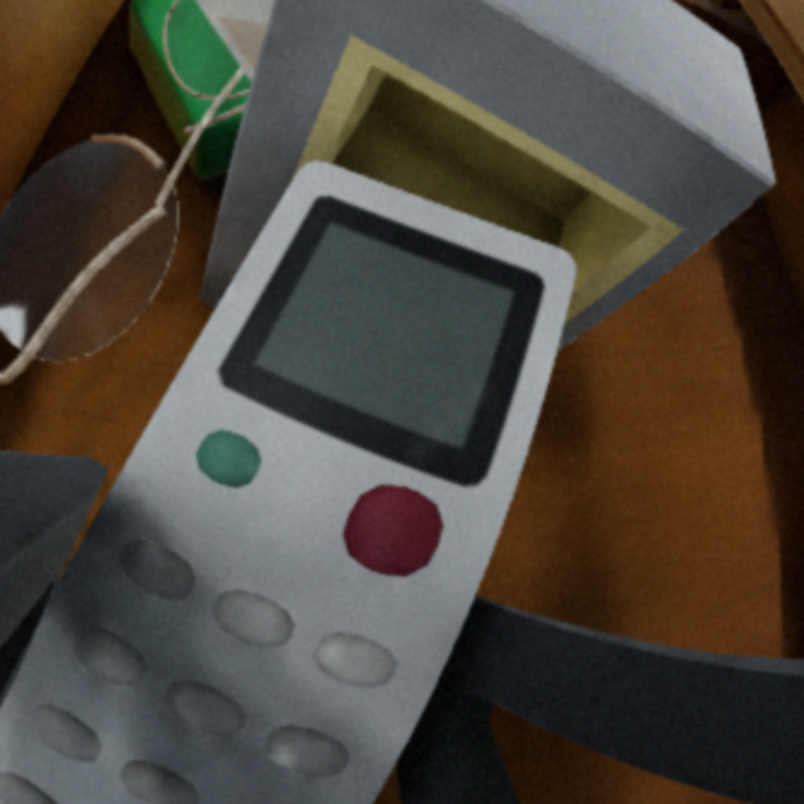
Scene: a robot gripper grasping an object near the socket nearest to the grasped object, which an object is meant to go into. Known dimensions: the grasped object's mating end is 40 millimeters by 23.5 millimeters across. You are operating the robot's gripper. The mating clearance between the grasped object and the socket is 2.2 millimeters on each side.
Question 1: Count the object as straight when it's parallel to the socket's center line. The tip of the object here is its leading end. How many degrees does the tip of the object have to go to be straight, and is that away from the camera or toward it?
8°, away from the camera
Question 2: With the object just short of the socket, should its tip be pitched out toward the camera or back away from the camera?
Back away from the camera
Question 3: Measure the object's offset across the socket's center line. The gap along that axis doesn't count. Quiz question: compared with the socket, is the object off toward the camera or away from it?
Away from it
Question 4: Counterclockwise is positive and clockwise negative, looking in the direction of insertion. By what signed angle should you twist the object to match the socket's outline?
-13°
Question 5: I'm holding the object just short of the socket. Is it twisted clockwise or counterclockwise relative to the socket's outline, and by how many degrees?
Counterclockwise, 13 degrees.
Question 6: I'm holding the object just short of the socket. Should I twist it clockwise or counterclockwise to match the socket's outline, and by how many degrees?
Clockwise, 13 degrees.
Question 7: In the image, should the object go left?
No
